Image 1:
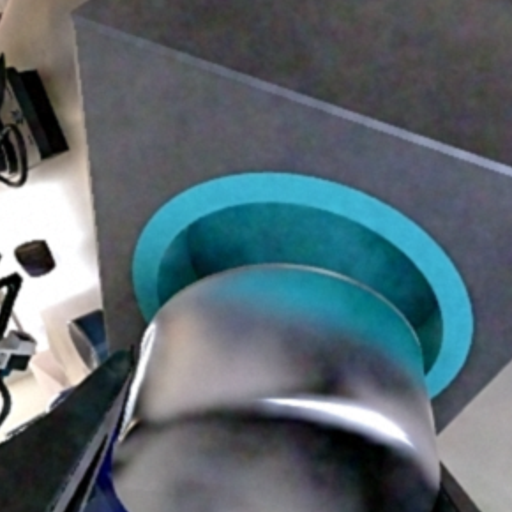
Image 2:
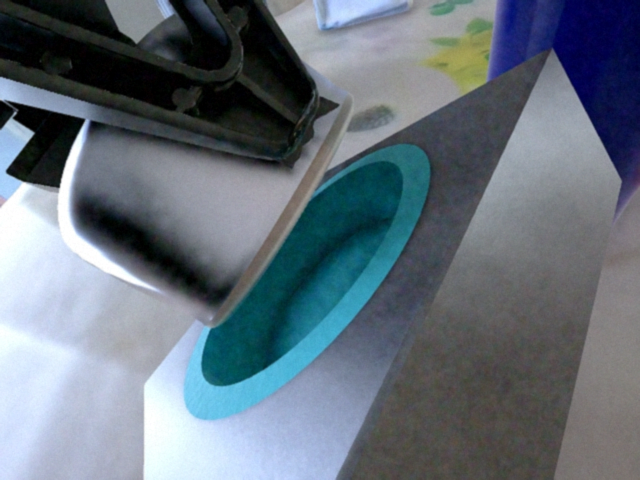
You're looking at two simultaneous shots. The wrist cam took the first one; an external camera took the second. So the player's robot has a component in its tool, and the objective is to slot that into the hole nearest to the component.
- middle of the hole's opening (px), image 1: [293, 328]
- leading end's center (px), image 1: [281, 375]
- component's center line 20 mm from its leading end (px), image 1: [278, 438]
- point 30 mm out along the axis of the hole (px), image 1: [263, 426]
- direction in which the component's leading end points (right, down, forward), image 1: [0.03, -0.70, 0.71]
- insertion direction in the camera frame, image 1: [0.23, -0.76, 0.61]
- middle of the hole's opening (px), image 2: [292, 256]
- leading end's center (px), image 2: [283, 213]
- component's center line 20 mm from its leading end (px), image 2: [218, 174]
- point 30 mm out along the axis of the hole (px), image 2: [205, 180]
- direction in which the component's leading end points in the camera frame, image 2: [0.83, 0.50, 0.23]
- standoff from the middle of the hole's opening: 9.5 mm
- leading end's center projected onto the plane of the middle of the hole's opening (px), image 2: [306, 235]
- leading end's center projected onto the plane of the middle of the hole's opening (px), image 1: [290, 348]
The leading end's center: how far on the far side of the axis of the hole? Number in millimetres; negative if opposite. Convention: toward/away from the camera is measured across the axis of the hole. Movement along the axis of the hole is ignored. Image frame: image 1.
8.0
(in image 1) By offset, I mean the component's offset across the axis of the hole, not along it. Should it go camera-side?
Yes.
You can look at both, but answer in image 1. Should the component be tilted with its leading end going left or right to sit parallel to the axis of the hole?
right
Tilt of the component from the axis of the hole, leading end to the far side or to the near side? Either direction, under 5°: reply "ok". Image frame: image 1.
far side
